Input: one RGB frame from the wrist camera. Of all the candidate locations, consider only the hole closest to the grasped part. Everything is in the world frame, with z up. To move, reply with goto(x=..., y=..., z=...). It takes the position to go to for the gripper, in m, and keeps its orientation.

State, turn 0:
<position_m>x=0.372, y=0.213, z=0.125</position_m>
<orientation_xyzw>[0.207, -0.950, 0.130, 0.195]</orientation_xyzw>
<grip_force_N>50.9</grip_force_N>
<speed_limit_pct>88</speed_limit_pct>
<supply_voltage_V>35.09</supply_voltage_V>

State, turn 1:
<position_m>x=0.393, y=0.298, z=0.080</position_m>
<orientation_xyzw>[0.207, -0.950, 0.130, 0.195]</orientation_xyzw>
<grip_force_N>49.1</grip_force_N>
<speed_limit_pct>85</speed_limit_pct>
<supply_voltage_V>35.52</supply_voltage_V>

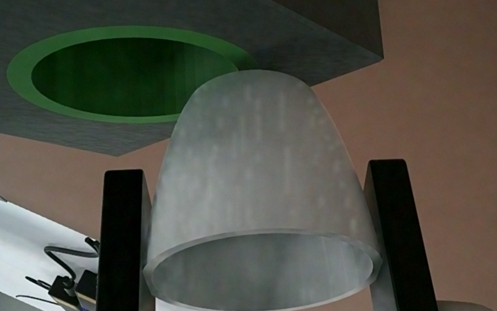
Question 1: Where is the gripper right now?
x=0.393, y=0.298, z=0.080

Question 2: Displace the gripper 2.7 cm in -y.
goto(x=0.393, y=0.271, z=0.080)

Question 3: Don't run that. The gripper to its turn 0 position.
goto(x=0.372, y=0.213, z=0.125)
